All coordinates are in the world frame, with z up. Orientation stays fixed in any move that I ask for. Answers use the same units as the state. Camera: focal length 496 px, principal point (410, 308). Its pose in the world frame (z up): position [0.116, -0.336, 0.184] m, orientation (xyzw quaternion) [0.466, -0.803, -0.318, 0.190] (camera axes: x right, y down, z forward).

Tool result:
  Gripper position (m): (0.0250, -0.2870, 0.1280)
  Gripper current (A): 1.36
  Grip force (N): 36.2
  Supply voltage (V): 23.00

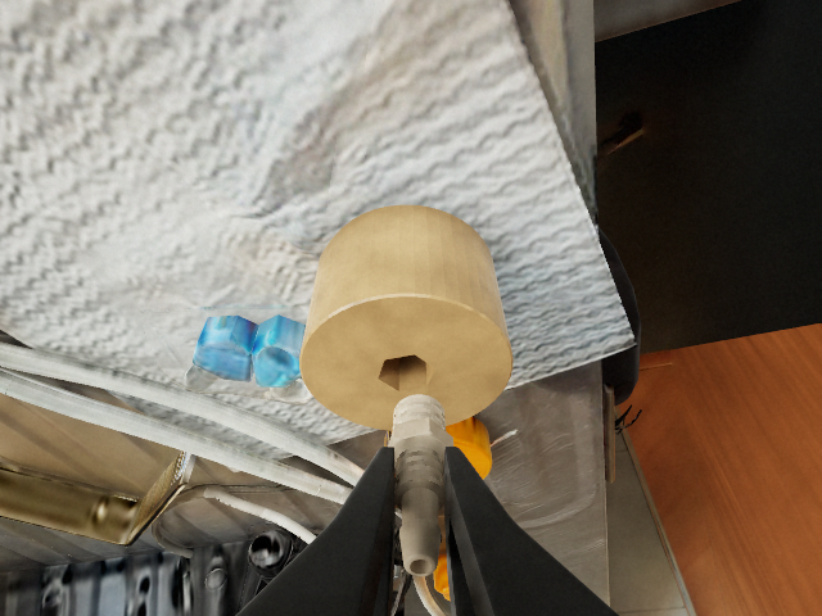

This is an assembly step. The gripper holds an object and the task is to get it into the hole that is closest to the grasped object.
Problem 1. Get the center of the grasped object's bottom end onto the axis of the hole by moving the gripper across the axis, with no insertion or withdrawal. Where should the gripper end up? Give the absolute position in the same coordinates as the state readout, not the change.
(0.0220, -0.2815, 0.1280)
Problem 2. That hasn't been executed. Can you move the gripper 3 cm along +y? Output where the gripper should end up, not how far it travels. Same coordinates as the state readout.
(0.0250, -0.2570, 0.1280)
